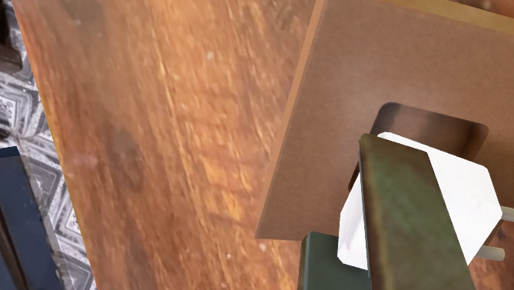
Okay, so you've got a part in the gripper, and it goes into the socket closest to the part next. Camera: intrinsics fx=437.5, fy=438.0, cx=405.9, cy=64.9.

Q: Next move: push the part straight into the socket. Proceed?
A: No. Swing the part's rear end 7° to the right and 6° away from the viewer, pivoting on its leading end. Turn it 2° anticlockwise, as seen from its rear end. Shift the part 5 mm to the right. Then slide it straight in.

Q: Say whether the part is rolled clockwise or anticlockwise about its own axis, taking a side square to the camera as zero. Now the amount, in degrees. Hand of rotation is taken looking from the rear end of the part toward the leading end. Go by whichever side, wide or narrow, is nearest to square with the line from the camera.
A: 27° clockwise
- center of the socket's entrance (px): [418, 160]
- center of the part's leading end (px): [412, 191]
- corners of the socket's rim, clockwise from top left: [382, 101], [495, 121], [446, 207], [343, 198]
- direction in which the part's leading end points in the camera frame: [-0.06, -0.48, 0.88]
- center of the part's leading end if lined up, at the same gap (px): [426, 188]
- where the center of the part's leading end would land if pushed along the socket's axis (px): [404, 163]
